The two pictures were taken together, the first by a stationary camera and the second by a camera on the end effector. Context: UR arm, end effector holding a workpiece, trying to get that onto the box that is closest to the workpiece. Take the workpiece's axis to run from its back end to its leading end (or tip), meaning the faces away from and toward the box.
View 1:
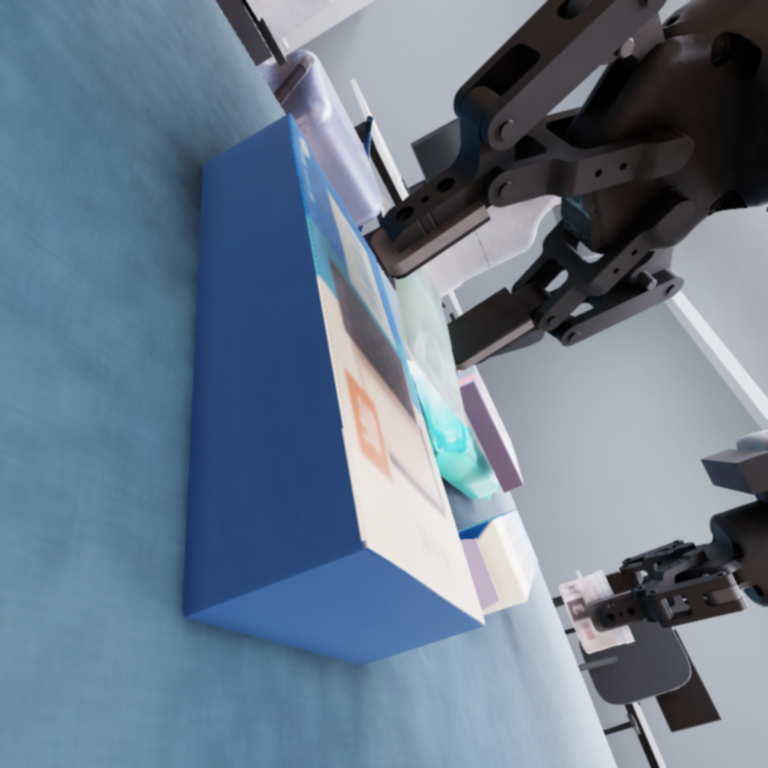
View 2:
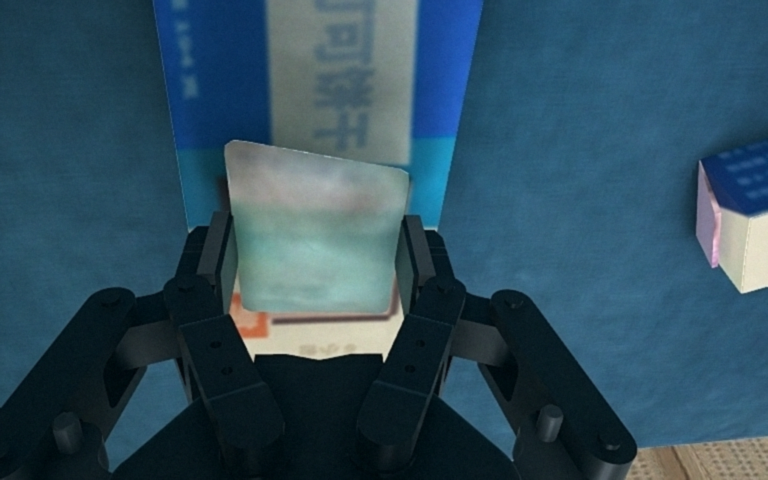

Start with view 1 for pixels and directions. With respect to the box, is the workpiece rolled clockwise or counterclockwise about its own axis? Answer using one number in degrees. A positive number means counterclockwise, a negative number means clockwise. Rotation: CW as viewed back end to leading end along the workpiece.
0

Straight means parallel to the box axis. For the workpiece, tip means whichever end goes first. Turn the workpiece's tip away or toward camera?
toward

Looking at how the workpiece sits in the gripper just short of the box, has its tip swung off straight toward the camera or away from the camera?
Its tip has swung 7° away from the camera.

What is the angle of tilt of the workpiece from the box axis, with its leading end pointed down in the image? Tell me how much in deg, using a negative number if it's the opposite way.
-2

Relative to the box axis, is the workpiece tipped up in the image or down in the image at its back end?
Down

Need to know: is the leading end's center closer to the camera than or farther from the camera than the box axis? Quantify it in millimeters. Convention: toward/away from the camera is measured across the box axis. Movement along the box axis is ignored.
Closer, 1.0 mm

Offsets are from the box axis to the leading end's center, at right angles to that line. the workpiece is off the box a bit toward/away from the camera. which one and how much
toward, 1.0 mm

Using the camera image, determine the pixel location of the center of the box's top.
(375, 331)

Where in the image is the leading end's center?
(421, 309)

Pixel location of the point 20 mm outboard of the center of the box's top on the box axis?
(419, 310)

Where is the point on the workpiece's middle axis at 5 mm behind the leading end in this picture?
(432, 304)

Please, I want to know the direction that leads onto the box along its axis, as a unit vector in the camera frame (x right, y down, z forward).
[-0.89, 0.40, 0.21]

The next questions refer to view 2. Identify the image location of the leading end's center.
(318, 238)

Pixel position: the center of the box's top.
(318, 198)

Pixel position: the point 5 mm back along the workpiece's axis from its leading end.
(318, 249)

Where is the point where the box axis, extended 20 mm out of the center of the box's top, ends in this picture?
(320, 235)

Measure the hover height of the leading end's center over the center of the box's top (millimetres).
20.6 mm

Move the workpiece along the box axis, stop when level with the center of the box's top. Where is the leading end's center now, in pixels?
(316, 200)

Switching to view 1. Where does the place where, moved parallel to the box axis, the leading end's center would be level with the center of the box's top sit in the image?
(374, 331)

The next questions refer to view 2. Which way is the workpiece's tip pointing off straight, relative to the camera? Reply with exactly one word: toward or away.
toward

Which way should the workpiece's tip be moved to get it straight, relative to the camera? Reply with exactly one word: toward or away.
away
